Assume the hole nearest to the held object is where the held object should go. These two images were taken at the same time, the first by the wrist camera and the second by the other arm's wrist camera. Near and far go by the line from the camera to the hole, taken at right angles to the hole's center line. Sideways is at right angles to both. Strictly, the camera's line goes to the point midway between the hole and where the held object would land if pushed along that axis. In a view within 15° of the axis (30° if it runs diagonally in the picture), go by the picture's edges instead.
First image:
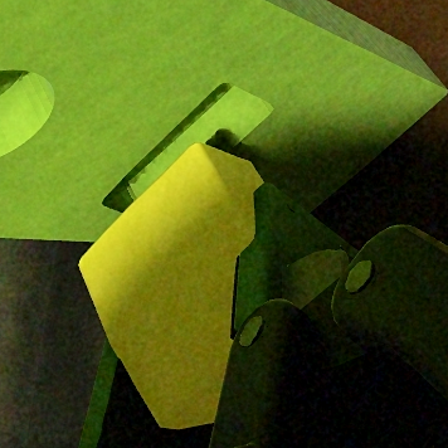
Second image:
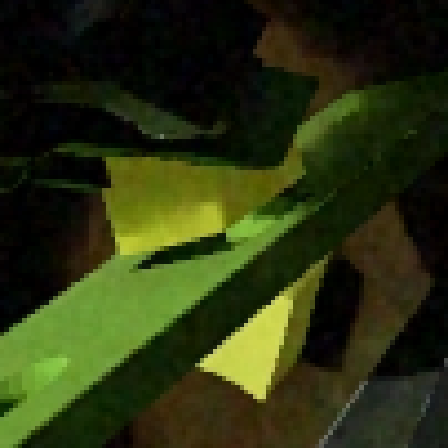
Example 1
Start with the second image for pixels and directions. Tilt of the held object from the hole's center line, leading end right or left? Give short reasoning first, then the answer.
Leading end at [217, 215]
10 mm back along its center line: [208, 183]
If it were straight, that would be at [211, 182]
The difference has a component of 3.3 px left
At about 5.38 px/mm, that's 3.3 / 5.38 = 0.6 mm
Its back end leans asin(0.6 / 10) = 3° that way, so its leading end points right
Answer: right

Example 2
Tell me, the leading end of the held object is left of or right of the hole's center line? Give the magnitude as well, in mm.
1.4 mm left

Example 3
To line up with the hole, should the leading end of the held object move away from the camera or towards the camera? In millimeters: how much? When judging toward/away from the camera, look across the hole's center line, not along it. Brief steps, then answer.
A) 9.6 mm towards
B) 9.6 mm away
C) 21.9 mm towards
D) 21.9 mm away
The second image: leading end at [217, 215], hole at [227, 229]
The first image: leading end at [159, 213], hole at [184, 157]
Let g be the gap along the axis, d the offset away from the second image's camera, and s the offset to the right in the second image
s ≈ -1.4 mm
In the second image it looks 4.9 mm out along the axis: 0.95 g + 0.33 d = 4.9
In the first image it looks -9.3 mm across the axis (right is positive): 0.99 d - 0.15 s = -9.3
Solving: g = 8.5 mm, d = -9.6 mm
Answer: B
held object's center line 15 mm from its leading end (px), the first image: [196, 279]
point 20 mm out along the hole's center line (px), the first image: [234, 242]
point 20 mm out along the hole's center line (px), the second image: [215, 164]
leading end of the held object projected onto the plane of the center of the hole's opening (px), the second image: [222, 243]
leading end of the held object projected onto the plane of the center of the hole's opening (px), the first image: [139, 177]

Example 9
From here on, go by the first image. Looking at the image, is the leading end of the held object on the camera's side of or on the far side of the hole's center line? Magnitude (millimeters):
2.5 mm to the camera's side
